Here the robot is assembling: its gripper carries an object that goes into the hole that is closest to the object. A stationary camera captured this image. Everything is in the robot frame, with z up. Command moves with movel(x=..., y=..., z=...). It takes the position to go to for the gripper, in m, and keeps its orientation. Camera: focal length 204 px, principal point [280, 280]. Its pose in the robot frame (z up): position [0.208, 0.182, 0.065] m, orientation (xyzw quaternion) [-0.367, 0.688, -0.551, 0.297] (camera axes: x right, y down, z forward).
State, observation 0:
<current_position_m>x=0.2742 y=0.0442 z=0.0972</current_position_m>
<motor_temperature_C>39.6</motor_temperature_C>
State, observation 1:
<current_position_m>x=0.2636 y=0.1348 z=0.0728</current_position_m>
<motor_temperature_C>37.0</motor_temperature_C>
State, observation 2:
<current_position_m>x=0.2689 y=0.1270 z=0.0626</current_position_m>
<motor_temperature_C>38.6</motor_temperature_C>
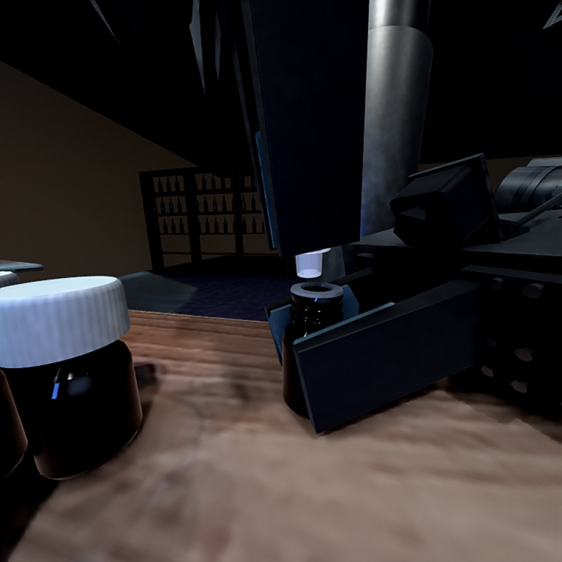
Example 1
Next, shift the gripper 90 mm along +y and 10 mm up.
movel(x=0.2689, y=0.2170, z=0.0726)

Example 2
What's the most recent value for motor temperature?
38.6 C
